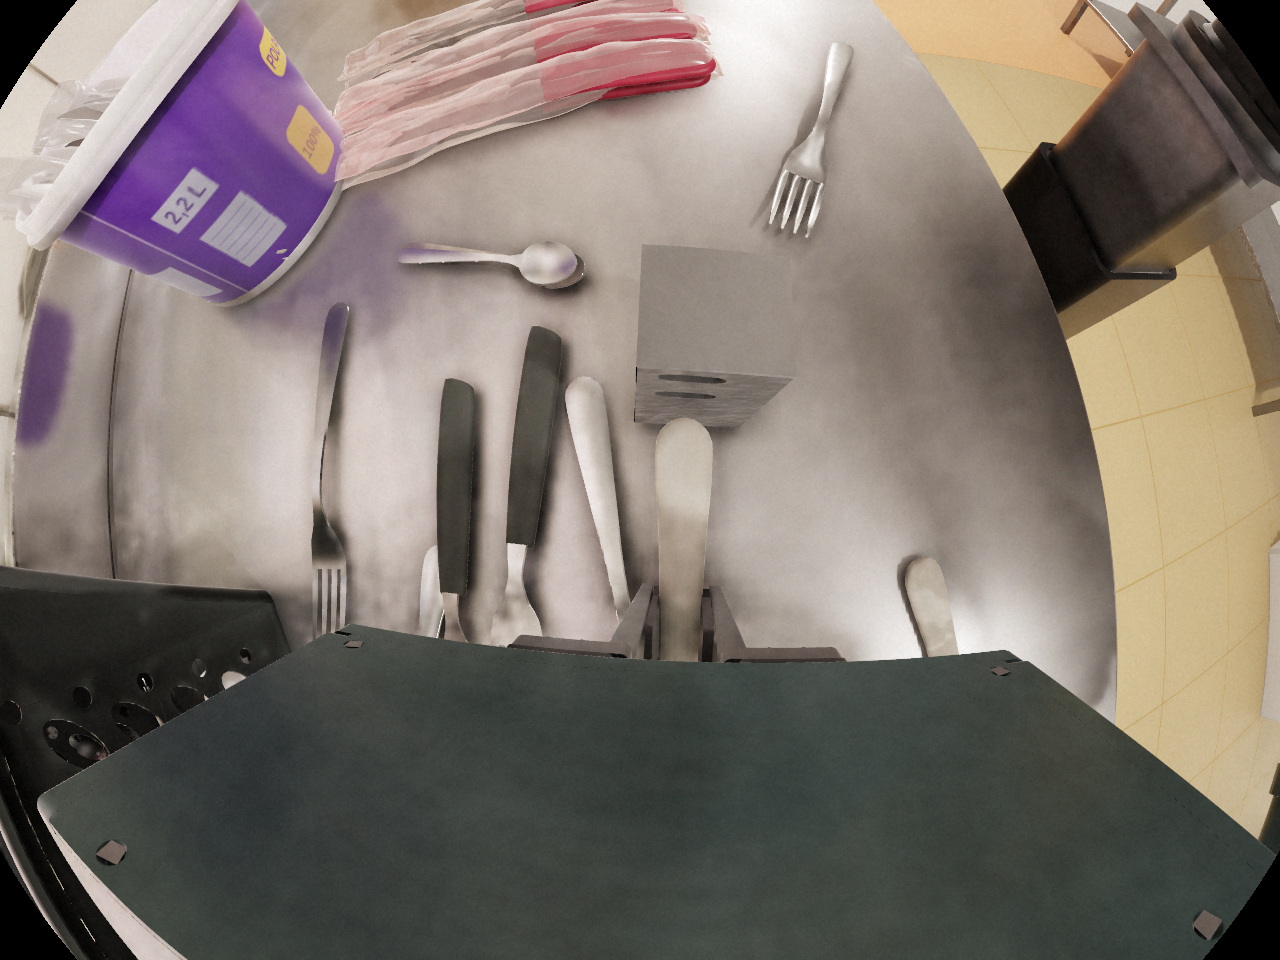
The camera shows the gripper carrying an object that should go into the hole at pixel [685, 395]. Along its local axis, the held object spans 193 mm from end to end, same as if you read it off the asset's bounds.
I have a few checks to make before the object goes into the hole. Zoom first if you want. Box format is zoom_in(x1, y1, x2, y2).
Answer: zoom_in(550, 350, 840, 640)
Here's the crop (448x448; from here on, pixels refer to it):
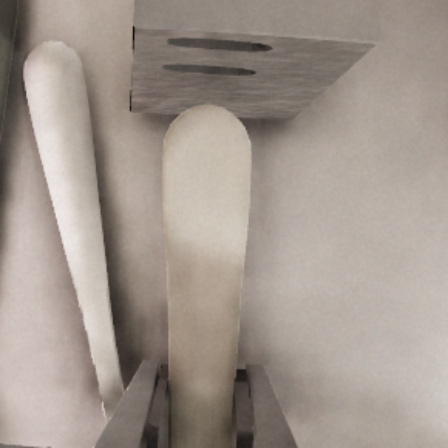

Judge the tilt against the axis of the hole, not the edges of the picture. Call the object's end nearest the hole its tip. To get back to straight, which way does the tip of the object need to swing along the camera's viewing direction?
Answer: Away from the camera

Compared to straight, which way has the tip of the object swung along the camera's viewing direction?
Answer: Toward the camera

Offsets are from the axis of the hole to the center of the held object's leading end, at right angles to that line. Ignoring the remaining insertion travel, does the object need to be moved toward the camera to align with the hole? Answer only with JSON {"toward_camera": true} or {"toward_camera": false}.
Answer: {"toward_camera": true}

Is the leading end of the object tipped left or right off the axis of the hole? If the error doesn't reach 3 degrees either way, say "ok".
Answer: ok

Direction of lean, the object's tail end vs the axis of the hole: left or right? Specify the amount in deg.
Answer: Right, 1 degree
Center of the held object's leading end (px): (208, 104)
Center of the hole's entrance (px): (208, 69)
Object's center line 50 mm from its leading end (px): (203, 334)
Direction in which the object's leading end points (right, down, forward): [0.02, -1.00, 0.03]
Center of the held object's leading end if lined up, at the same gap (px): (208, 97)
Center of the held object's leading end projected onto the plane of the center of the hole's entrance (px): (208, 77)
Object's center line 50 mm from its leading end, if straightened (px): (199, 335)
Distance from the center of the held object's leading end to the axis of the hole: 6.9 mm
